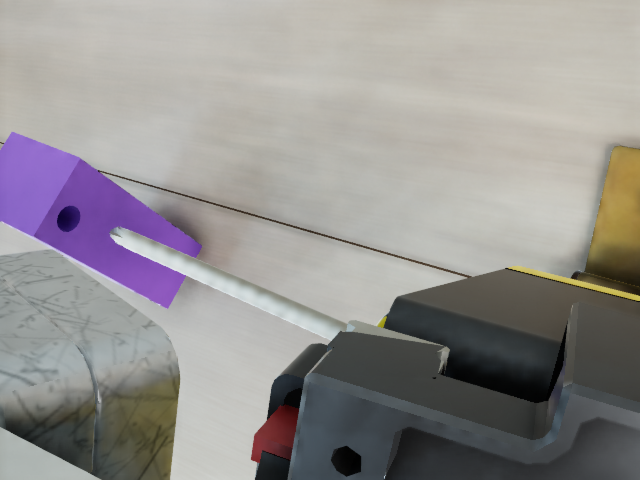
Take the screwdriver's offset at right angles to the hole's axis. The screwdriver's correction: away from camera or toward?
Toward the camera.

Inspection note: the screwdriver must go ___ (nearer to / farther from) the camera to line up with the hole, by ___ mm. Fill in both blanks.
Nearer to, 2.0 mm

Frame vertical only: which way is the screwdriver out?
Toward the top

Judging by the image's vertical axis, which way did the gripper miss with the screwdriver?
Up

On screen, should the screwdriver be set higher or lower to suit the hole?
lower
